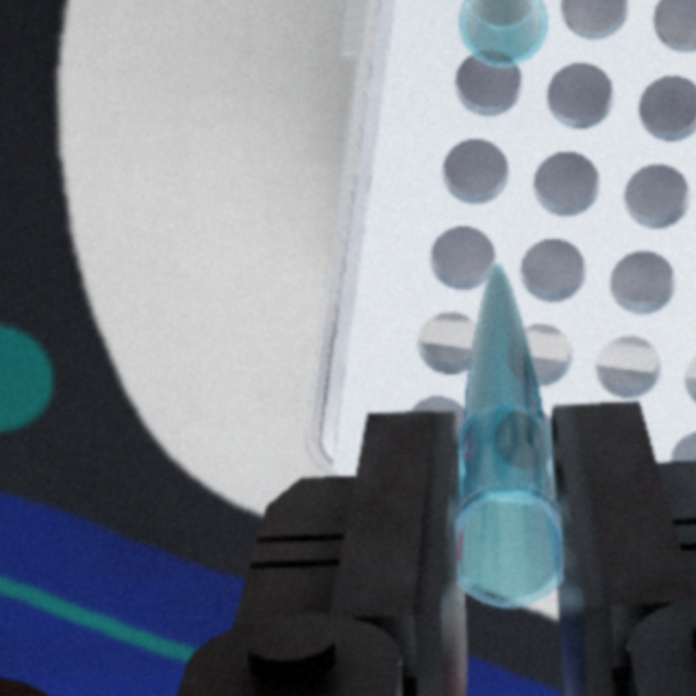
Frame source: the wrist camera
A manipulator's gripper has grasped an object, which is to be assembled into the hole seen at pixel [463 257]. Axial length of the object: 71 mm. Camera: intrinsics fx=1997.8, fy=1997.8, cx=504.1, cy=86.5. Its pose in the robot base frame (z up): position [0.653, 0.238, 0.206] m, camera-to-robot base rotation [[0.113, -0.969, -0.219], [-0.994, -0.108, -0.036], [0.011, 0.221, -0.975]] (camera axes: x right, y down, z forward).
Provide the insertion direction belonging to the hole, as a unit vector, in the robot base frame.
[0.00, 0.00, -1.00]
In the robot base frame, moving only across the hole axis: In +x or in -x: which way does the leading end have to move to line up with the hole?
-x
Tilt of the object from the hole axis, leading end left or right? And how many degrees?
0°
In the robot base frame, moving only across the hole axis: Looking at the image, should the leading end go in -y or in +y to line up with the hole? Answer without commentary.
+y
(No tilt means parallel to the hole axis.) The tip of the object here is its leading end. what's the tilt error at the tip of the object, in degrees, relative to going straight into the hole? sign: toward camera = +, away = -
-2°
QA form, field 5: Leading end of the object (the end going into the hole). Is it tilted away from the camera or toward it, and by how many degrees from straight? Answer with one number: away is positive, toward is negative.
2°
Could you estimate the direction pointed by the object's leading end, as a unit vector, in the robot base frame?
[-0.03, 0.00, -1.00]
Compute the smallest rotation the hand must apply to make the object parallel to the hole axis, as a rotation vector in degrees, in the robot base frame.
[0, -2, 0]
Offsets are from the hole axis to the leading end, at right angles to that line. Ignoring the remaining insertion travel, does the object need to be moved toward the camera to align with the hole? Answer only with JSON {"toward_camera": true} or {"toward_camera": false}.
{"toward_camera": false}
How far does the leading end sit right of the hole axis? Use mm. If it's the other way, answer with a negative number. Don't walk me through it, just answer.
+3.8
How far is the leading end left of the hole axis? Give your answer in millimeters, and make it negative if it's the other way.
-3.8
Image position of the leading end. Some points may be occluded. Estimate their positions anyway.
(497, 270)
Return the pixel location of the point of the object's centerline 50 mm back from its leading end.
(505, 441)
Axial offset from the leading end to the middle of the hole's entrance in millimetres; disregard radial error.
16.7 mm
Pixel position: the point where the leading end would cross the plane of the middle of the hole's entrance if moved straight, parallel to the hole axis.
(496, 225)
